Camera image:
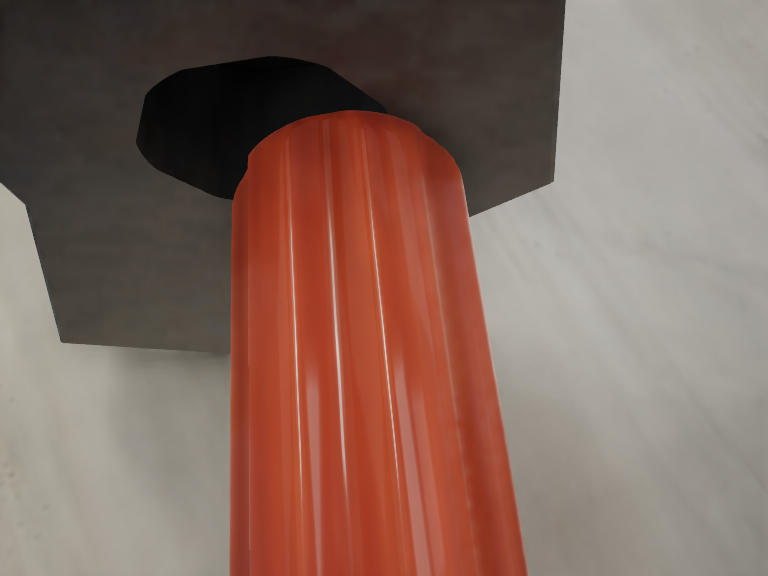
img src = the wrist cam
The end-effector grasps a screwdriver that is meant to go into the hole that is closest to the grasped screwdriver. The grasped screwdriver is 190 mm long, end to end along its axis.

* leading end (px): (345, 170)
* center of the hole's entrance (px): (264, 138)
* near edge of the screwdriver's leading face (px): (347, 100)
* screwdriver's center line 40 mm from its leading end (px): (369, 465)
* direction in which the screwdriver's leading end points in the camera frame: [-0.09, -0.86, 0.51]
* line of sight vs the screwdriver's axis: 51 degrees
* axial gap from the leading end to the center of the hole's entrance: 5.4 mm
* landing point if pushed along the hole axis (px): (343, 135)
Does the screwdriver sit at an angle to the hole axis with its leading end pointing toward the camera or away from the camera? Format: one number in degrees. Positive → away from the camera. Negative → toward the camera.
7
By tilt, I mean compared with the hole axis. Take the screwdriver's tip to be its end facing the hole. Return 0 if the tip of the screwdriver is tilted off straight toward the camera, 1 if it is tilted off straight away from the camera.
1
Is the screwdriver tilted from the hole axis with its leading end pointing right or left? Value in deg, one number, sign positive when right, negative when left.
-1
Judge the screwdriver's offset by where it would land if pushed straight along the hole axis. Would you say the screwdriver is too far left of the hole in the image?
No
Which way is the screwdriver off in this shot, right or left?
It's off to the right.
